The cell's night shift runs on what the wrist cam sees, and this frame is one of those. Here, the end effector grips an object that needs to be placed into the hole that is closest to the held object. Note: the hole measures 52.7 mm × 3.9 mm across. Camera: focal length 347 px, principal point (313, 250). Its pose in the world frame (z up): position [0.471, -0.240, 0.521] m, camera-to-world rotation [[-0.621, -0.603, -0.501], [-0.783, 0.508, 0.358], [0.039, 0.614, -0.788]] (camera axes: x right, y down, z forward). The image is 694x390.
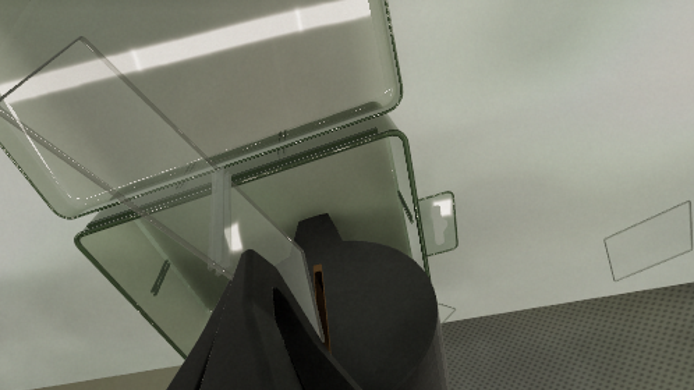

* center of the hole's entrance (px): (321, 310)
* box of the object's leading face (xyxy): [301, 250, 326, 344]
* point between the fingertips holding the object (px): (257, 264)
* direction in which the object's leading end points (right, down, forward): [0.54, 0.54, 0.65]
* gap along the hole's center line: 12 mm
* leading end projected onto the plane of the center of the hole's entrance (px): (320, 310)
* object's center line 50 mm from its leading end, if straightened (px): (265, 191)
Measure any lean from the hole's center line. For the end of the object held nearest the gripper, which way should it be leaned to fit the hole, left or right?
right
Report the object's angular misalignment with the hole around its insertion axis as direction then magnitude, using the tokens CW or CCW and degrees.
CCW 4
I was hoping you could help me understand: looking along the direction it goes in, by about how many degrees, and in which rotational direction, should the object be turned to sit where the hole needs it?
4° clockwise
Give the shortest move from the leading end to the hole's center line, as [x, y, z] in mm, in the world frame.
[-0.1, -0.2, 0.1]
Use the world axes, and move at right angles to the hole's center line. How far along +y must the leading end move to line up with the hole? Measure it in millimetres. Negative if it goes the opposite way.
0
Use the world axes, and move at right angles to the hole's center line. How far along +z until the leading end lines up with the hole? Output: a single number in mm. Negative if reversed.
0
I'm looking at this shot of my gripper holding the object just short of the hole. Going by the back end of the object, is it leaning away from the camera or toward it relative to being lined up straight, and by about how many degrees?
Toward the camera, 5°
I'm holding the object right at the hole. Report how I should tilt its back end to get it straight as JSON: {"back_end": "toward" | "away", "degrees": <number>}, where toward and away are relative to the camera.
{"back_end": "away", "degrees": 5}
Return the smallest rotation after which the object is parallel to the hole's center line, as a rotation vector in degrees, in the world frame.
[3, 8, -15]
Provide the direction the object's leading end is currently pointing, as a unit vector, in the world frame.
[-0.98, 0.09, -0.16]
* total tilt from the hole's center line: 18°
